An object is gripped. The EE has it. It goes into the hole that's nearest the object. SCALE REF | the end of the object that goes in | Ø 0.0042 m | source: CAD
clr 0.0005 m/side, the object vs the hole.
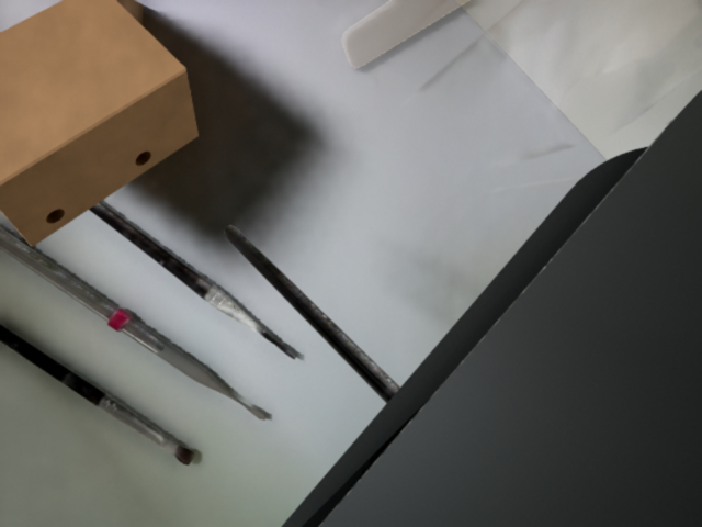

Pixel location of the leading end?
[227, 228]
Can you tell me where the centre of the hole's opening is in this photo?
[143, 158]
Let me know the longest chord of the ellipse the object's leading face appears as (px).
14 px
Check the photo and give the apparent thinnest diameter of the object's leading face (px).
8 px
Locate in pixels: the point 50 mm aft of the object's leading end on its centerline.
[356, 358]
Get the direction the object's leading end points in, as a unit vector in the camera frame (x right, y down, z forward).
[-0.68, -0.62, 0.39]
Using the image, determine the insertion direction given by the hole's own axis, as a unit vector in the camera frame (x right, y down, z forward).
[-0.70, -0.69, 0.21]
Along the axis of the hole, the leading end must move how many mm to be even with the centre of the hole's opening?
35 mm
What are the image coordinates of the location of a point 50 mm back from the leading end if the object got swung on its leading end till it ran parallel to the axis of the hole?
[359, 365]
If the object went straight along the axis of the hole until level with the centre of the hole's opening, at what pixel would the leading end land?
[145, 144]
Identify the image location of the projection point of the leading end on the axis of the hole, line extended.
[222, 241]
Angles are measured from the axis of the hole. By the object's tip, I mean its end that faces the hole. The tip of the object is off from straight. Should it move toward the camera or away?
toward
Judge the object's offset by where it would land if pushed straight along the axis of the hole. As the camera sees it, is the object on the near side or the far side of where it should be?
the near side
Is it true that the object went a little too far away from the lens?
No
